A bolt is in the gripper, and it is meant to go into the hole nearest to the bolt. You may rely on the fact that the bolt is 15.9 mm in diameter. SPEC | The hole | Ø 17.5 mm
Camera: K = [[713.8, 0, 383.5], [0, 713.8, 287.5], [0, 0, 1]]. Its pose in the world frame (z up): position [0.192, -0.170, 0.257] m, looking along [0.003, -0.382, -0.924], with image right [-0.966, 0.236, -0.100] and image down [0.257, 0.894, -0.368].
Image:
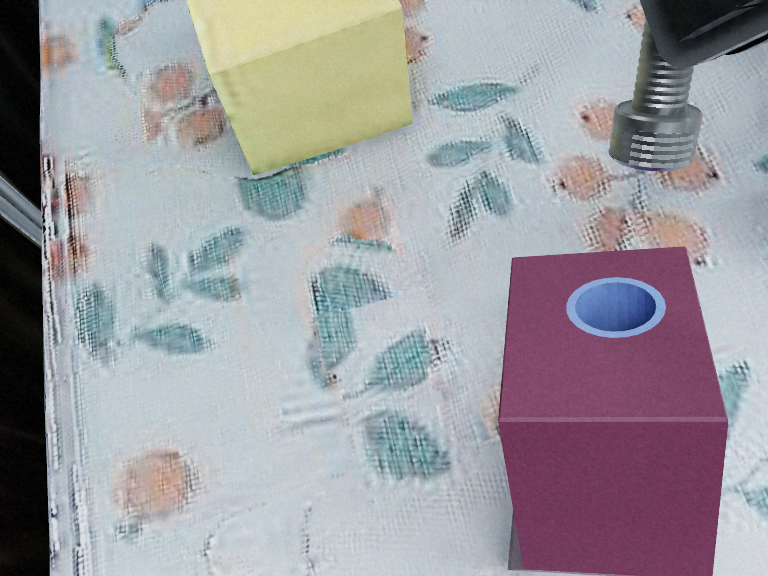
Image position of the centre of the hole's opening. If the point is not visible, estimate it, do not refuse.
x=614, y=306
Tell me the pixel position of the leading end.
x=649, y=159
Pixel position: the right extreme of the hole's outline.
x=656, y=305
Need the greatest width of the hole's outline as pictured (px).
81 px
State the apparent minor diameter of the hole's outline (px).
49 px
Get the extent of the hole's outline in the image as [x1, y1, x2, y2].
[575, 282, 656, 331]
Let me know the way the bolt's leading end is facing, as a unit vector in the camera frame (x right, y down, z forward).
[0.02, 0.88, 0.48]
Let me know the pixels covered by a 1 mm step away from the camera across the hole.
2.8
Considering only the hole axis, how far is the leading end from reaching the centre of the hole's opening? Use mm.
36.1 mm
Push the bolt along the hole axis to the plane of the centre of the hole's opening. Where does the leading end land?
x=649, y=302
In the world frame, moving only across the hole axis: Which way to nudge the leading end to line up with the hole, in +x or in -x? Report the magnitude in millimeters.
+x, 7.2 mm
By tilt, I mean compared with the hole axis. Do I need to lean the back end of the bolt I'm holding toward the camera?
Yes.
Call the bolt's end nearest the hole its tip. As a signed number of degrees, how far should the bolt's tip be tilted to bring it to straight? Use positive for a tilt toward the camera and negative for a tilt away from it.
-11°
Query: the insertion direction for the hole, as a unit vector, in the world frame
[0.00, 0.53, -0.85]
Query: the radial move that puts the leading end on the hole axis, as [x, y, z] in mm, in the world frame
[7.2, -1.4, -0.9]
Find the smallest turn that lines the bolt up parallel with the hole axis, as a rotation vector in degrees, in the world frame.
[-6, 10, 6]
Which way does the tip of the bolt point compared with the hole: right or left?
Left
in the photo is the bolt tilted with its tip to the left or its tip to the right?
left
